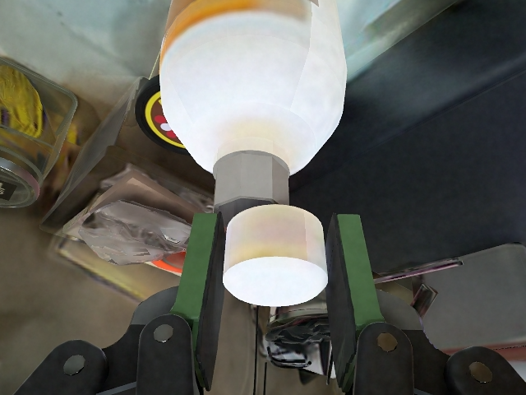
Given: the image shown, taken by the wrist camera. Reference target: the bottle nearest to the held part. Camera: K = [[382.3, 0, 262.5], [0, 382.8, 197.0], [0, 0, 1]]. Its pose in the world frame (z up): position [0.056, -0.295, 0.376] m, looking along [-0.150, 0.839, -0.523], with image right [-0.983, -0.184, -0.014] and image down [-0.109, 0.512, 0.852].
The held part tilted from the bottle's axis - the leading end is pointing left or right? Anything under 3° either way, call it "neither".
neither

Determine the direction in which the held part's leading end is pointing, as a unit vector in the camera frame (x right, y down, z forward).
[0.01, -0.79, 0.61]

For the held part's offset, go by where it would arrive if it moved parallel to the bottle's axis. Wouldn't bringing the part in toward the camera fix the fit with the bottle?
Yes

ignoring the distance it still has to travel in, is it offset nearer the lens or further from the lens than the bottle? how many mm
further from the lens, 1.2 mm

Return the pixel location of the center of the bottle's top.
(250, 216)

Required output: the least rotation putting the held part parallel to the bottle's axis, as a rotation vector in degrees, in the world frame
[-6, -1, 0]

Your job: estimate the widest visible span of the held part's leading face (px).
96 px

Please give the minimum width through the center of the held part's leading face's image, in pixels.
52 px

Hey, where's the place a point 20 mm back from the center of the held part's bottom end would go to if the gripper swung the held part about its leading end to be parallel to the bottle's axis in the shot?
(274, 289)

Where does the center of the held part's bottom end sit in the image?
(274, 232)

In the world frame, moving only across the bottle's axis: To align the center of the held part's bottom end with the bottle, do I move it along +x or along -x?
+x

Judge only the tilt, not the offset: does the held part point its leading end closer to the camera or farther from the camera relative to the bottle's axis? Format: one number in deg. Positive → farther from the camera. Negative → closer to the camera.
6

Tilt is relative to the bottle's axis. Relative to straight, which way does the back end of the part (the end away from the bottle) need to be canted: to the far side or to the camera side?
Far side

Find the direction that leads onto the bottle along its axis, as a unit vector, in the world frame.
[0.00, 0.00, -1.00]

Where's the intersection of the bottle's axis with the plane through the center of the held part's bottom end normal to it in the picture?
(249, 230)

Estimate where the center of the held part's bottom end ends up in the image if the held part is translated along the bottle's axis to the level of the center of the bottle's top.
(274, 218)
